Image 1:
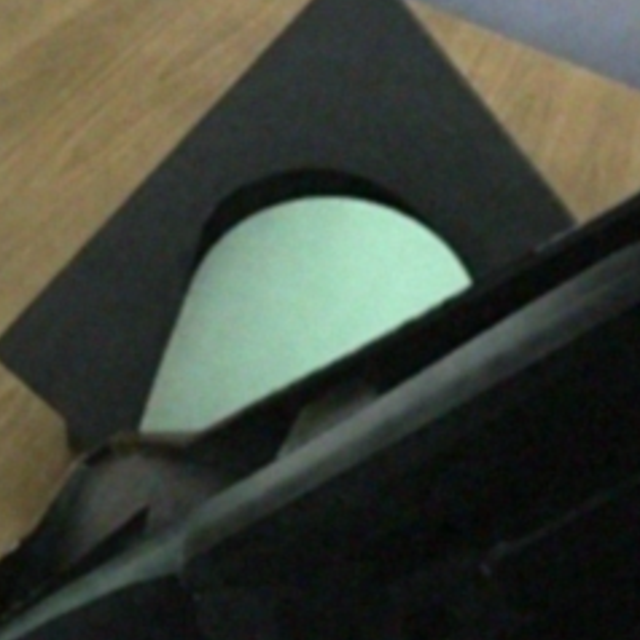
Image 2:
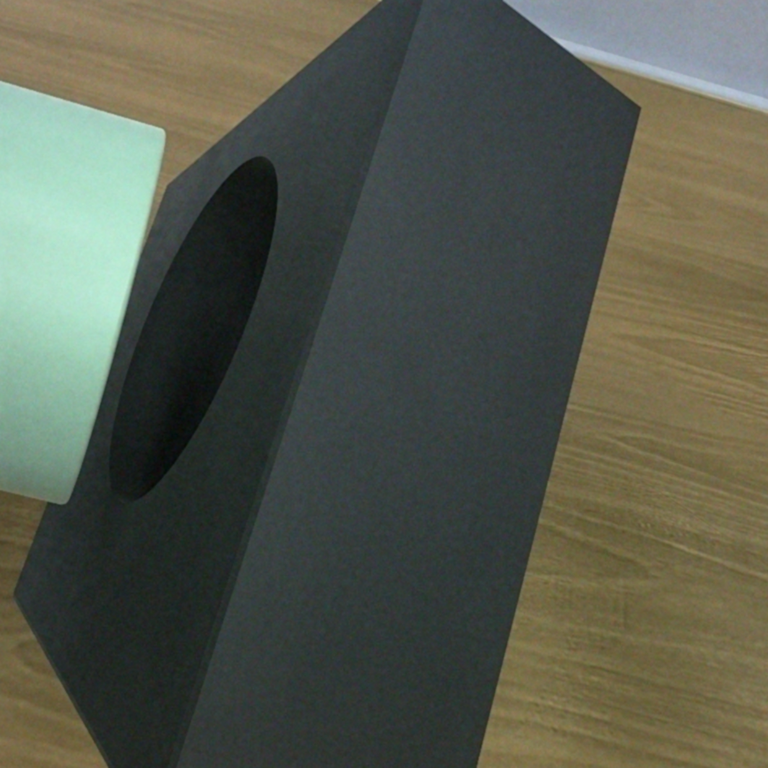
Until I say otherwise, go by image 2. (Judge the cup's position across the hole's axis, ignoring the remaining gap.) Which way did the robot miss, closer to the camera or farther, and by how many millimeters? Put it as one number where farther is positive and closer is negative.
-5.1 mm
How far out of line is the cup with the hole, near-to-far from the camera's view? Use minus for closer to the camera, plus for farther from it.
-5.1 mm
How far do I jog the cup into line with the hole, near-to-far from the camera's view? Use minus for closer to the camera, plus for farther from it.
+5.1 mm
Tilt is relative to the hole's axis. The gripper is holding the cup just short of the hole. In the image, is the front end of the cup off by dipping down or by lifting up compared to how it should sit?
up
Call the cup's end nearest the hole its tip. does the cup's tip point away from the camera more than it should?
no
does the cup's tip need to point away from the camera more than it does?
yes
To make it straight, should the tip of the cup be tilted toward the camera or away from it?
The tip should be tilted 7° away from the camera.
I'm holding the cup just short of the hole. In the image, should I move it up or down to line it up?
up
